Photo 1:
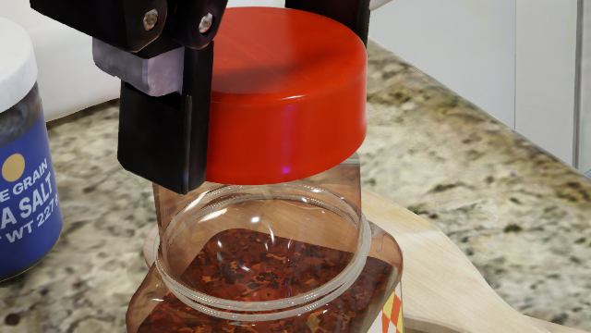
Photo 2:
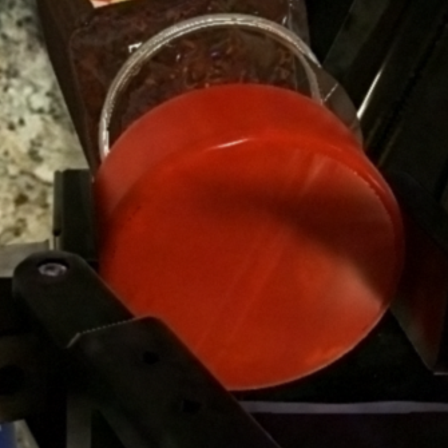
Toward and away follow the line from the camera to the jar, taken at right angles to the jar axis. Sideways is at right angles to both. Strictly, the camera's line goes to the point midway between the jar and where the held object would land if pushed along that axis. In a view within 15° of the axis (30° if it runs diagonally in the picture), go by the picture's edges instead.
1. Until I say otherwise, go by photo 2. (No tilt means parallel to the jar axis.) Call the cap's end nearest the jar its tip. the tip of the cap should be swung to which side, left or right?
left
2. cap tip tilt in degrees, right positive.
6
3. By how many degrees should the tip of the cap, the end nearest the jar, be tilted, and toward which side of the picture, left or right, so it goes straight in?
6° to the left
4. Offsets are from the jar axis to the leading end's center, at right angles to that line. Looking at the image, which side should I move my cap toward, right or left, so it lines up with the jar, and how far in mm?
Right, 7.8 mm
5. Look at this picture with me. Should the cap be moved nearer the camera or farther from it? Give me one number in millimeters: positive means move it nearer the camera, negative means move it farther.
+1.1 mm
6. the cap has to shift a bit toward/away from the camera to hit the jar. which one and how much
toward, 1.1 mm
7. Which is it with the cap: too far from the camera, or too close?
Too far from the camera, 1.1 mm.
